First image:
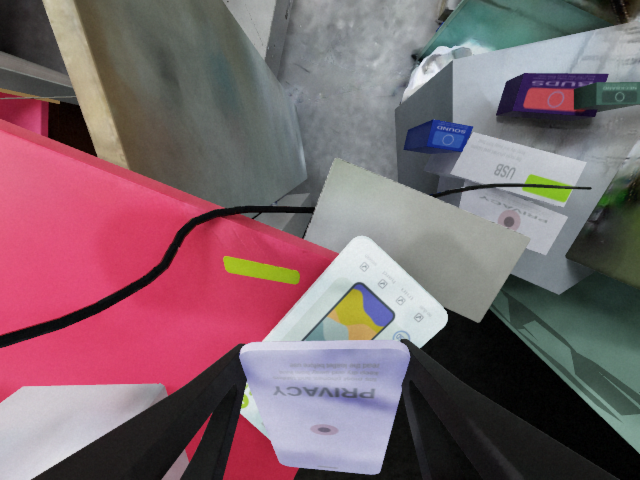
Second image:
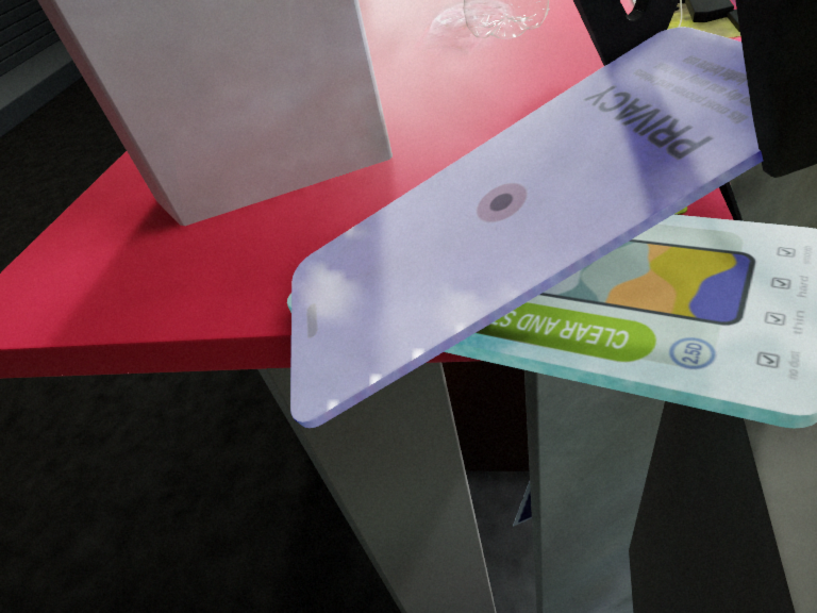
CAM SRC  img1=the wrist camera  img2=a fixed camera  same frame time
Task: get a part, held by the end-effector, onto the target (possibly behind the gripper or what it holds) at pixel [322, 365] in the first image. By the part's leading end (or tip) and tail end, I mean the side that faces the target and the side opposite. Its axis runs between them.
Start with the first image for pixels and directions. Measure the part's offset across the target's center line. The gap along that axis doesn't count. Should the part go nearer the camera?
Yes
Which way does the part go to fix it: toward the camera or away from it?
Toward the camera, 10.9 mm.
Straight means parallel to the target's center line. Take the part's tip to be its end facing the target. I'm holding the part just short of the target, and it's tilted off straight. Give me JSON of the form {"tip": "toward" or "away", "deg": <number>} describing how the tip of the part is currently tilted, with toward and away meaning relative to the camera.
{"tip": "toward", "deg": 19}
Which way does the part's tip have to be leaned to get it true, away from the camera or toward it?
Away
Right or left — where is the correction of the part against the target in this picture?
Left
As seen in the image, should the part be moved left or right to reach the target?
Left
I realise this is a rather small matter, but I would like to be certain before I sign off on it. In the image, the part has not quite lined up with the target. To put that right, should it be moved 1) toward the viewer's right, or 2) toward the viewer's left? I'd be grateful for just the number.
2
